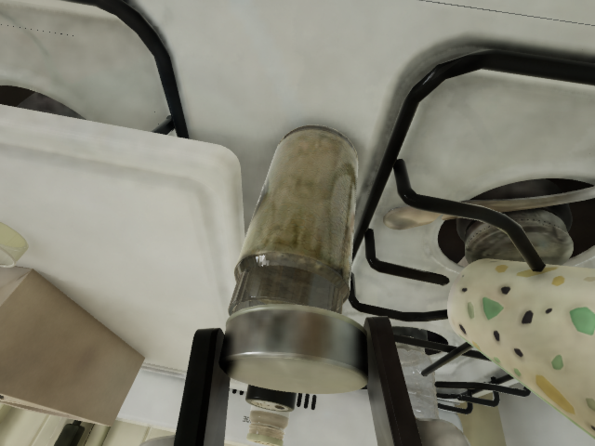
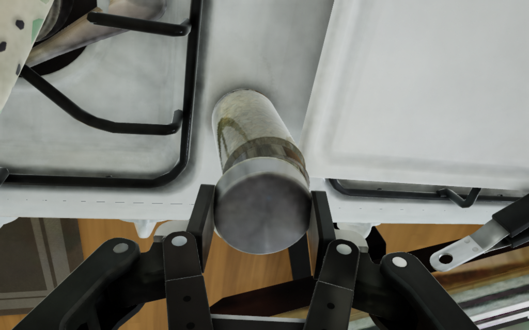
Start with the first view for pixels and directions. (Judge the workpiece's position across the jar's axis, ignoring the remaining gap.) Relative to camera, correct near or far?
Far

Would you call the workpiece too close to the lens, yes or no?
Yes

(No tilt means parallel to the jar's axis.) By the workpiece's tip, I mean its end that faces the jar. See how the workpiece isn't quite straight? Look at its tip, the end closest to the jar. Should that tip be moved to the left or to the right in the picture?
Right

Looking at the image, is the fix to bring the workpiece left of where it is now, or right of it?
The fix is to bring it left.

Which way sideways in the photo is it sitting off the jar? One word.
right
